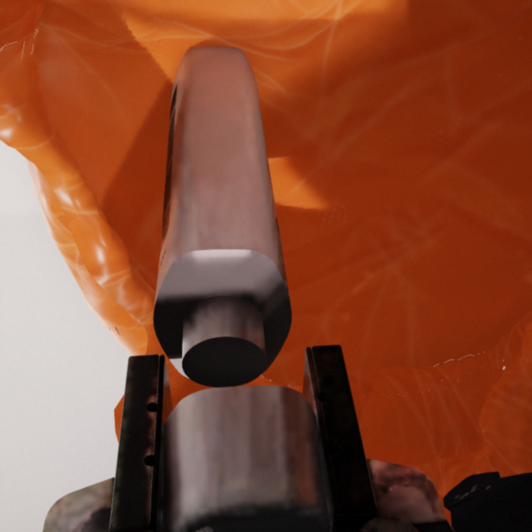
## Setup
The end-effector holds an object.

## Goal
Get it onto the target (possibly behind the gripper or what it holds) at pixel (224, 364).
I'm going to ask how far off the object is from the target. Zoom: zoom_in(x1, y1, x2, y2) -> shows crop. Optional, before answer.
zoom_in(80, 232, 380, 532)
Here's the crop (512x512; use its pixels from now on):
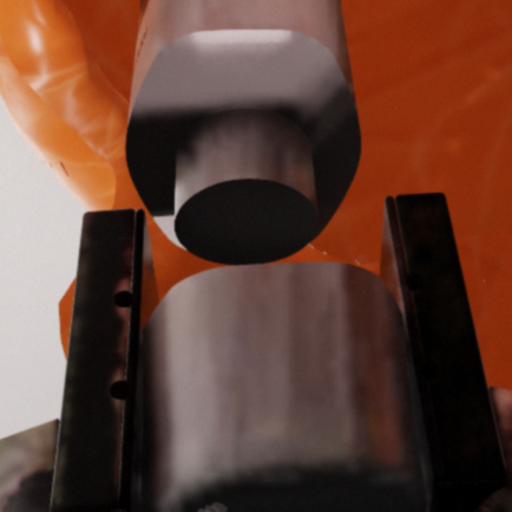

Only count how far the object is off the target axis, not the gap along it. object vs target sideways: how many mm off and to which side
2.5 mm, right

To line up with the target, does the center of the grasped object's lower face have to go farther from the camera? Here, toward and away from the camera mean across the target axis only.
no

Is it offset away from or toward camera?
Away

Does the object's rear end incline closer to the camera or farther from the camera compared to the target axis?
farther

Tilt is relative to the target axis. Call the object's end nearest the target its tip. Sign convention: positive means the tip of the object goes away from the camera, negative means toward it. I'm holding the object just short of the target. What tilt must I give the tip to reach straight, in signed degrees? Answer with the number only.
8

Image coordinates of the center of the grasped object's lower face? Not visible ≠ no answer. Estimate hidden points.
(272, 353)

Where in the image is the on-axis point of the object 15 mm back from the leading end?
(280, 486)

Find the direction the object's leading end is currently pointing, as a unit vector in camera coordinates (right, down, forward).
[-0.08, -0.79, 0.61]

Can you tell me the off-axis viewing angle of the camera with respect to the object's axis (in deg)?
67°

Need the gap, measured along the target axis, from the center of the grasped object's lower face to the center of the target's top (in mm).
16.5 mm

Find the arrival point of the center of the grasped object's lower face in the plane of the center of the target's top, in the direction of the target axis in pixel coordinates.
(267, 237)

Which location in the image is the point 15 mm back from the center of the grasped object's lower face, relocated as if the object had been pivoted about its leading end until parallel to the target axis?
(278, 479)
